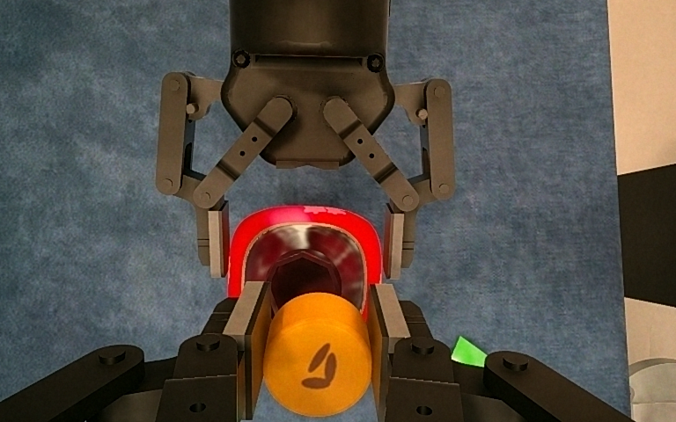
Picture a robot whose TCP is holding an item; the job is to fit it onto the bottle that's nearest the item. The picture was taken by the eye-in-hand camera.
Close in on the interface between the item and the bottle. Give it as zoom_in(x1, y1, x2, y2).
zoom_in(200, 152, 470, 422)
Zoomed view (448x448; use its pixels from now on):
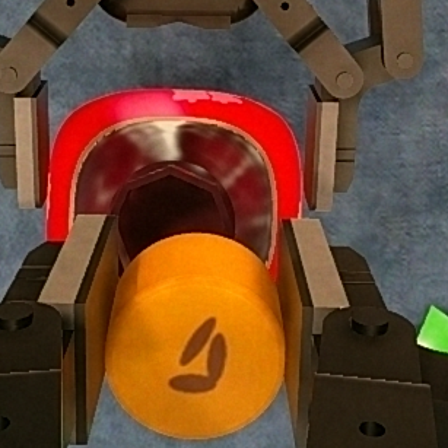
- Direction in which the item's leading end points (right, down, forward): [-0.03, -0.24, 0.97]
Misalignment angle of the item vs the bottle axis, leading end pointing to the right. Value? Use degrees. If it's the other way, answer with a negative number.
1
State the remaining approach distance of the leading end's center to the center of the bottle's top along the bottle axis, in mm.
Can't tell exactly from nearly end-on: about 0 to 13 mm. A side view would settle it.
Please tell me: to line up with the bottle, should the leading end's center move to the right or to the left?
Left
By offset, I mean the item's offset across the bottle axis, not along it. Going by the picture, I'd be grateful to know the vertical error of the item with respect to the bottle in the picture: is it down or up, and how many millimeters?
Down, 13.3 mm
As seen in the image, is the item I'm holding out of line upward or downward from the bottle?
downward
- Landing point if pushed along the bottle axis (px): (196, 304)
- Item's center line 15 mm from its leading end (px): (195, 353)
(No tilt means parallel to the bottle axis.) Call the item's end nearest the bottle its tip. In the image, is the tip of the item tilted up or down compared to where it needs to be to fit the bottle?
up
